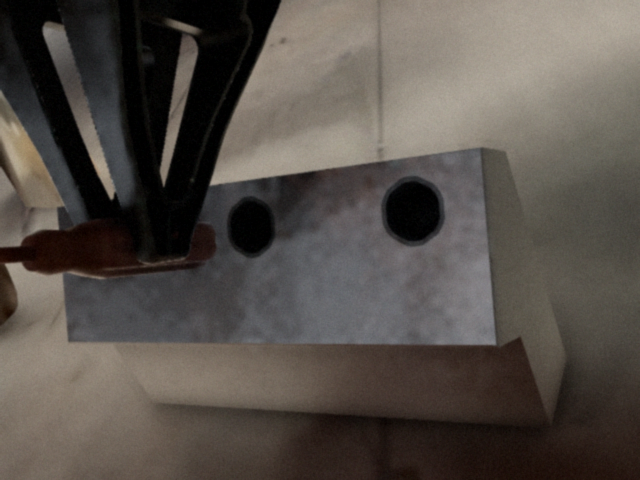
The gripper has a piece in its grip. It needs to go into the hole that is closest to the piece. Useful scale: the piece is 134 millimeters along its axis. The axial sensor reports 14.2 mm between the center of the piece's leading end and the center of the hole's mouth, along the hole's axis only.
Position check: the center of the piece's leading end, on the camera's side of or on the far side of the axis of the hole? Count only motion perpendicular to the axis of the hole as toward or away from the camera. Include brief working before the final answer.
Leading end at (201, 241), hole at (250, 227)
Gap along the axis ≈ 14.2 mm
Pushed straight in, it lands at (234, 239)
Its miss has a component of 17.4 px away from the camera
Scale that way ≈ 2.75 px/mm
Offset = 17.4 / 2.75 = 6.3 mm
Answer: far side
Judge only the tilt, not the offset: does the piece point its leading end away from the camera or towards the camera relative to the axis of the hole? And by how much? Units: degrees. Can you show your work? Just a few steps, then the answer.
Leading end at (201, 241)
50 mm back along its center line: (50, 252)
If it were straight, that would be at (48, 252)
The difference has a component of 2.8 px towards the camera
At about 3.02 px/mm, that's 2.8 / 3.02 = 0.9 mm
Its rear end leans asin(0.9 / 50) = 1° that way, so its leading end points away from the camera
Answer: 1° away
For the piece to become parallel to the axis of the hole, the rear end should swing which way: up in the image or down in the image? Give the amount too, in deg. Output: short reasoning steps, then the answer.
Leading end at (201, 241)
50 mm back along its center line: (50, 252)
If it were straight, that would be at (48, 252)
The difference has a component of 0.3 px up in the image
At about 4.63 px/mm, that's 0.3 / 4.63 = 0.1 mm
Its rear end leans asin(0.1 / 50) = 0° that way
Answer: 0°
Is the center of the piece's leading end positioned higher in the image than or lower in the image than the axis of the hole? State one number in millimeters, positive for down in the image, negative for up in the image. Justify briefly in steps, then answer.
Leading end at (201, 241), hole at (250, 227)
Gap along the axis ≈ 14.2 mm
Pushed straight in, it lands at (234, 239)
Its miss has a component of 11.3 px down in the image
Scale that way ≈ 3.48 px/mm
Offset = 11.3 / 3.48 = 3.2 mm
Answer: 3.2
